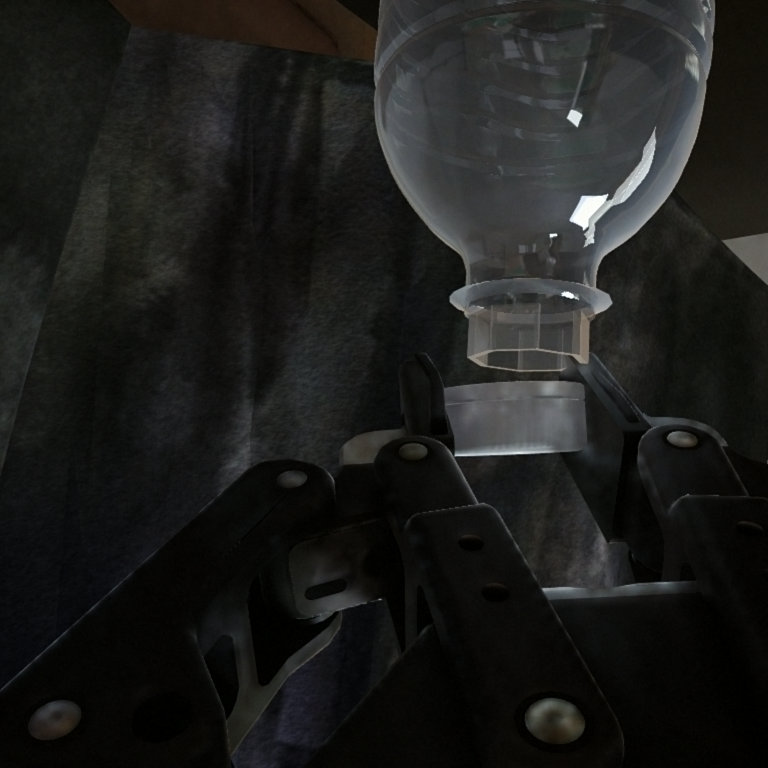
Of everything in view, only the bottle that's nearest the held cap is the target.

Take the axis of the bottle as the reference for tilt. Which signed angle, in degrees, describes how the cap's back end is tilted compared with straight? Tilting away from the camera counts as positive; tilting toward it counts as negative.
+4°
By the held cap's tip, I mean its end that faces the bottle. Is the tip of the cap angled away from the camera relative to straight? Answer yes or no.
no
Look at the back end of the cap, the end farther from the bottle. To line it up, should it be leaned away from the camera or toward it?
Toward it
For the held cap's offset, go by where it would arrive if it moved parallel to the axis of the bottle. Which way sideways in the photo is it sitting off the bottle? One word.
left
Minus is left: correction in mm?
3.8 mm
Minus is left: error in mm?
-3.8 mm
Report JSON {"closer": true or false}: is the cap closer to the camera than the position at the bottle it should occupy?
{"closer": true}
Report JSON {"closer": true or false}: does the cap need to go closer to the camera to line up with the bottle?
{"closer": false}
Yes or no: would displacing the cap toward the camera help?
No
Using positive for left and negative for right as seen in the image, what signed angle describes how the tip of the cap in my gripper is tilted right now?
5°
